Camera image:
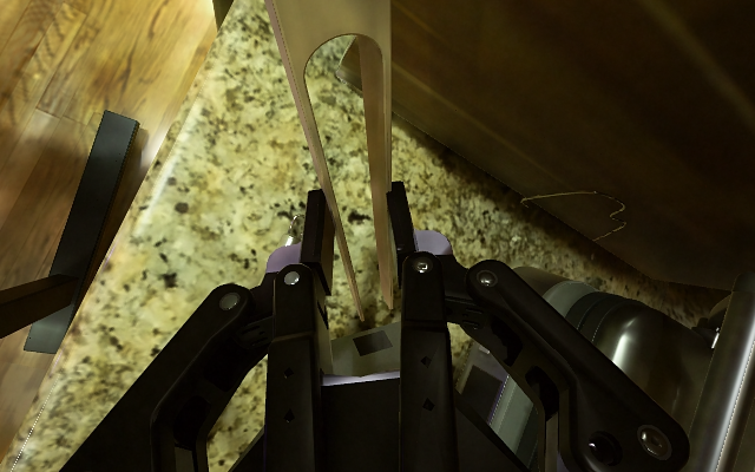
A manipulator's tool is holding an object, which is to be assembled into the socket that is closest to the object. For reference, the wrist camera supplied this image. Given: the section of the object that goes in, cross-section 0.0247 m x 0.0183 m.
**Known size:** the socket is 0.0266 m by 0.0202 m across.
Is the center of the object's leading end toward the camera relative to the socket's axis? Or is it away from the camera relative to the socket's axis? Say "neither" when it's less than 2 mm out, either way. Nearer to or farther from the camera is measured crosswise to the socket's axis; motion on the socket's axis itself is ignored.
neither
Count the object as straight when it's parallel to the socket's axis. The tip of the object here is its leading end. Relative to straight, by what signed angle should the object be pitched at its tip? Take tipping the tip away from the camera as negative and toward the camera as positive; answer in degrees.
+33°
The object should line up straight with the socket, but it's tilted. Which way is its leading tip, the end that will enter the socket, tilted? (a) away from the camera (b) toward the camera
a
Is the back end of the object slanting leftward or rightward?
It slants leftward.
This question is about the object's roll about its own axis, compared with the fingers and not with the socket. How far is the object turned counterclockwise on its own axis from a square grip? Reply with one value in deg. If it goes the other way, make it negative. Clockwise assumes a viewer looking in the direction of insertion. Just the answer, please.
18
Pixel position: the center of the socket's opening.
(372, 342)
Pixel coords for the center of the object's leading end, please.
(373, 306)
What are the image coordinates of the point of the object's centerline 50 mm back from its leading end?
(369, 278)
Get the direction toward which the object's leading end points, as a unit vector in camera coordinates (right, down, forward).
[0.04, 0.52, 0.85]
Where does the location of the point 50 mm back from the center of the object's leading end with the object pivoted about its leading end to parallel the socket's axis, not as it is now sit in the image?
(370, 245)
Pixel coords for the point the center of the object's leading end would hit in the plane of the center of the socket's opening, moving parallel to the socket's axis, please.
(375, 343)
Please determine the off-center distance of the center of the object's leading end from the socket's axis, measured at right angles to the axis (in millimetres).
2.1 mm
